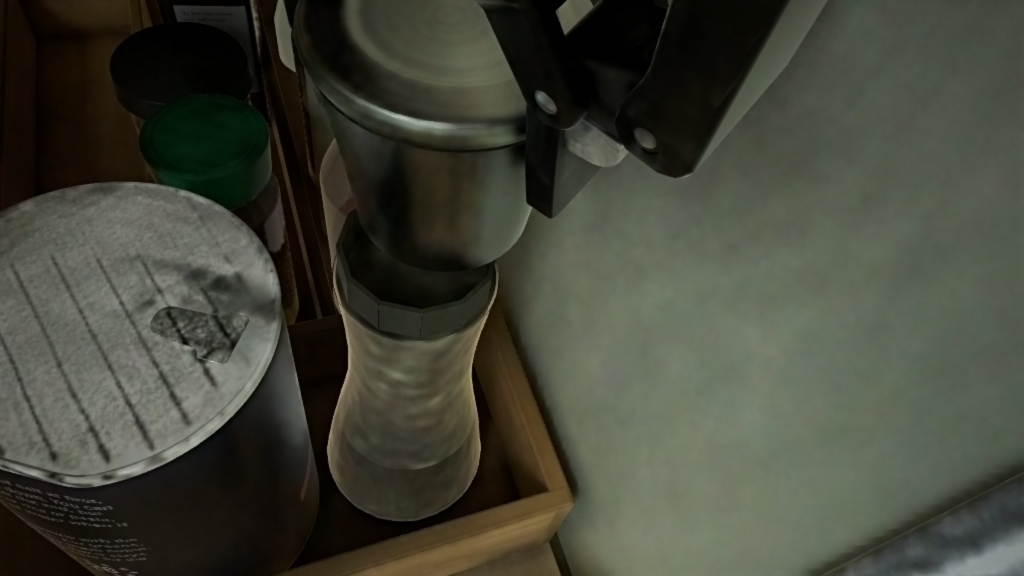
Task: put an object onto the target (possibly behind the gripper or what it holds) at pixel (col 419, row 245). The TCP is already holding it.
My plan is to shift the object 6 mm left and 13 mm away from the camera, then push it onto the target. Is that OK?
No. That move goes the wrong way. Move the object 6 mm left and 13 mm toward the camera. Then slide it straight on.
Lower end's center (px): [443, 201]
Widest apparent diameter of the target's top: 161 px
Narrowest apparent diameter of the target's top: 125 px
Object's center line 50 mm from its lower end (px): [451, 56]
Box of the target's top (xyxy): [336, 185, 497, 313]
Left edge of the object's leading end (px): [356, 194]
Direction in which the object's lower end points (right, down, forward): [-0.11, 0.54, 0.83]
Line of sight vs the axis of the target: 38°
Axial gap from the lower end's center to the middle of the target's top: 4 mm
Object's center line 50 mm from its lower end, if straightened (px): [459, 52]
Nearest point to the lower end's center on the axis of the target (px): [419, 235]
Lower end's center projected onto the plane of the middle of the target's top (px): [442, 211]
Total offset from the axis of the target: 14 mm
